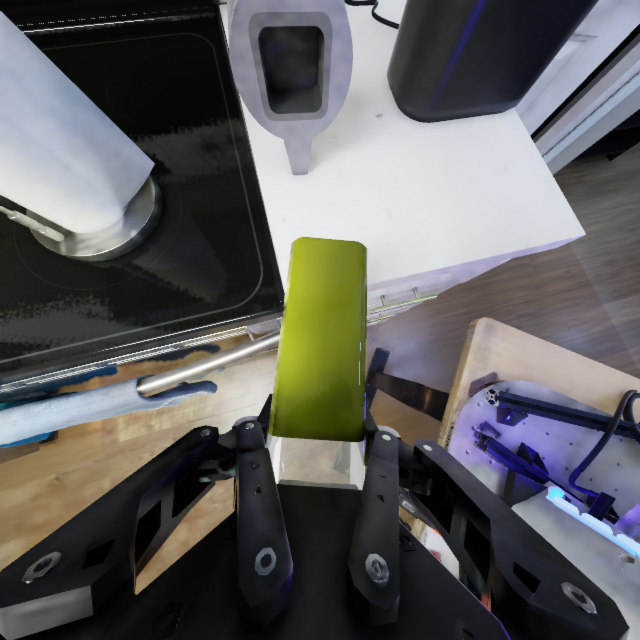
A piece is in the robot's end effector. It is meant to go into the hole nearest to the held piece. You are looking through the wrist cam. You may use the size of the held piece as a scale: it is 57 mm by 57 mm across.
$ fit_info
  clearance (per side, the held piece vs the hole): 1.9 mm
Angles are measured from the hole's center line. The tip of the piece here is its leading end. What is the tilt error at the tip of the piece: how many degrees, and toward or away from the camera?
4° away from the camera

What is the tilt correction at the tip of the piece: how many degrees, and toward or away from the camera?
4° toward the camera

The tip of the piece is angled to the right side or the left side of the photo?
It is angled to the right side.

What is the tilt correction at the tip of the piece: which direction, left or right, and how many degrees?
Left, 11°

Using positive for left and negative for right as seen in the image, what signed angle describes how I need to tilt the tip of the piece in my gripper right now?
11°

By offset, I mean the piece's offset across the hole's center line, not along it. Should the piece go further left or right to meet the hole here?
left

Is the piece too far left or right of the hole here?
right

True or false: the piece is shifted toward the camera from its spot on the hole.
False

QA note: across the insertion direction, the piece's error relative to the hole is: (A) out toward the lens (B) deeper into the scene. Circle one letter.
B

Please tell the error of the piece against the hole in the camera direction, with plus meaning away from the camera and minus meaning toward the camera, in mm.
+5 mm
